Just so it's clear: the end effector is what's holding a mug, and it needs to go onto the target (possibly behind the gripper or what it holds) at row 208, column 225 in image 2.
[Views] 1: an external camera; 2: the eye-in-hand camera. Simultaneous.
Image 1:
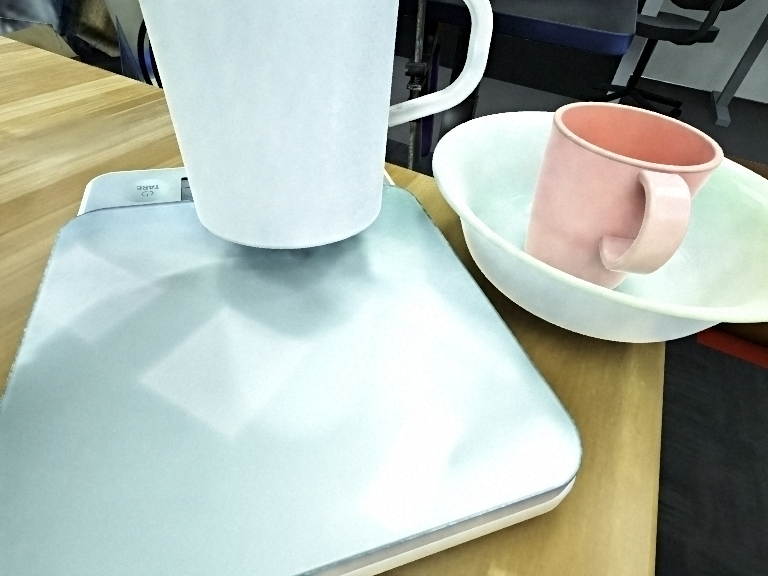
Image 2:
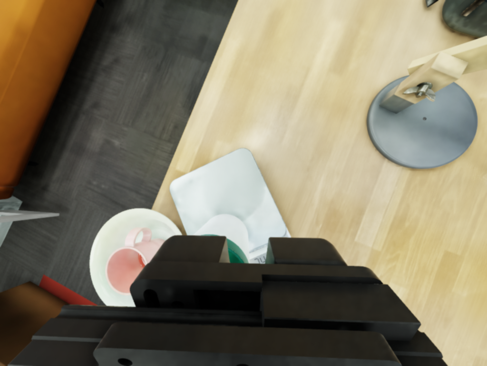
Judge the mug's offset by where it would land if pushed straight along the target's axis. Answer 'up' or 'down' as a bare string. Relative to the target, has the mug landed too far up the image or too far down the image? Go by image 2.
down
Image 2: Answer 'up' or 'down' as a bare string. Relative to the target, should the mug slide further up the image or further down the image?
up
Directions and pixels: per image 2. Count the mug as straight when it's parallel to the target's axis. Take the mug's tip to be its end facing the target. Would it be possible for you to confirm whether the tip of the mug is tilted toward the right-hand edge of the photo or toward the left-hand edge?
It is tilted toward the left-hand edge.
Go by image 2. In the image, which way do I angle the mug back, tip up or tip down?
Tip down
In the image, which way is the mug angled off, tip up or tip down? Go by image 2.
Tip up
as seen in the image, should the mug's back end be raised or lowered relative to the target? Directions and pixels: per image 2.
it should be raised.
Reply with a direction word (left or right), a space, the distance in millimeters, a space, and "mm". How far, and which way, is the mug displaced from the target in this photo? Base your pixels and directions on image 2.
right 4 mm
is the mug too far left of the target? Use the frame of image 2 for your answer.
no
